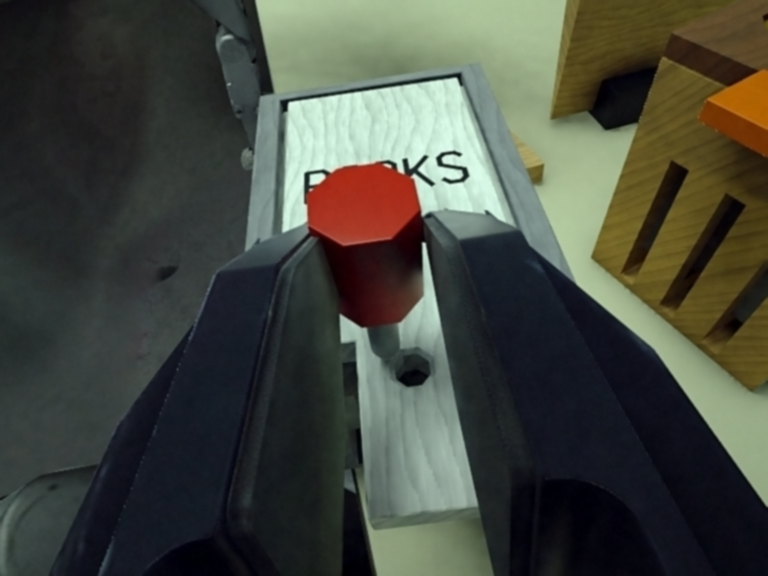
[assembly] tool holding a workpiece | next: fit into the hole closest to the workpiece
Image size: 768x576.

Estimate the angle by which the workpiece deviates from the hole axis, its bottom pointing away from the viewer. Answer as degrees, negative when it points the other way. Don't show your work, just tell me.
1
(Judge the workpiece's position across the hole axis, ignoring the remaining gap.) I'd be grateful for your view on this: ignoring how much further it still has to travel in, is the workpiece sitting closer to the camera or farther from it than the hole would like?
farther
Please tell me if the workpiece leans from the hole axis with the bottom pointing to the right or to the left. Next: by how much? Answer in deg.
Left, 1 degree
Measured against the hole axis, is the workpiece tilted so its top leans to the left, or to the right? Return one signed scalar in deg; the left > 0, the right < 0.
-1
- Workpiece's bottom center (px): (386, 354)
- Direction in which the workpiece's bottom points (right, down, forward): [0.08, 0.59, 0.81]
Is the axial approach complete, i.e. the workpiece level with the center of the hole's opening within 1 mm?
Yes
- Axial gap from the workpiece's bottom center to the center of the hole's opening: 0.3 mm
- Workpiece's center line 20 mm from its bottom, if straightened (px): (375, 296)
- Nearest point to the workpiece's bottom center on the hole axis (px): (411, 367)
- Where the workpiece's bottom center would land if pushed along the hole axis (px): (387, 354)
